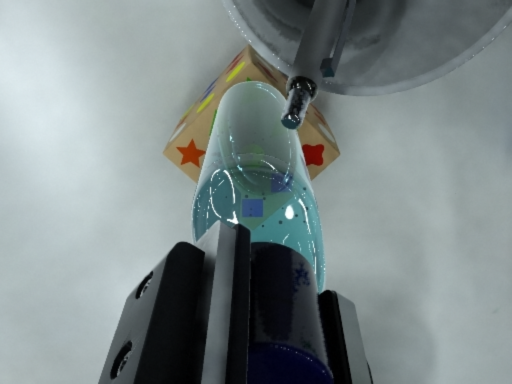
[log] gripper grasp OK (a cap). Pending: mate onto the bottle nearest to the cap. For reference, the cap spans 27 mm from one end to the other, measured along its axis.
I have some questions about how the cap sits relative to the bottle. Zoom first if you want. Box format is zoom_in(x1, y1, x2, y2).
zoom_in(120, 114, 390, 384)
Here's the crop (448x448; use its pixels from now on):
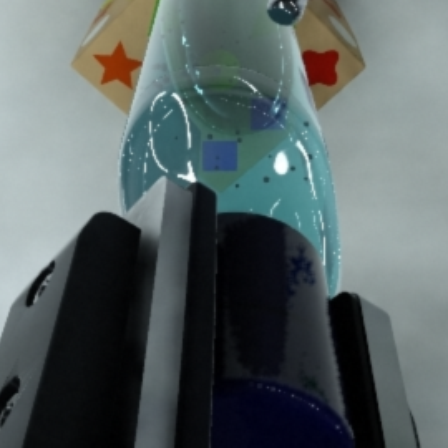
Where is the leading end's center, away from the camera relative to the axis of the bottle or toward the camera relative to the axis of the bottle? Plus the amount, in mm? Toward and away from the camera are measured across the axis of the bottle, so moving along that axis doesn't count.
0.3 mm away
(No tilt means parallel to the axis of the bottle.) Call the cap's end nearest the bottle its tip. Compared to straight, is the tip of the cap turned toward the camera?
Yes
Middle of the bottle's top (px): (234, 258)
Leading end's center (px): (234, 281)
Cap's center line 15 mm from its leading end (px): (235, 374)
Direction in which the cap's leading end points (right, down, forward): [0.00, -0.54, 0.84]
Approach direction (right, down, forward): [0.00, -0.44, 0.90]
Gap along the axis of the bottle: 4.6 mm
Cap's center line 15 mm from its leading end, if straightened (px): (235, 364)
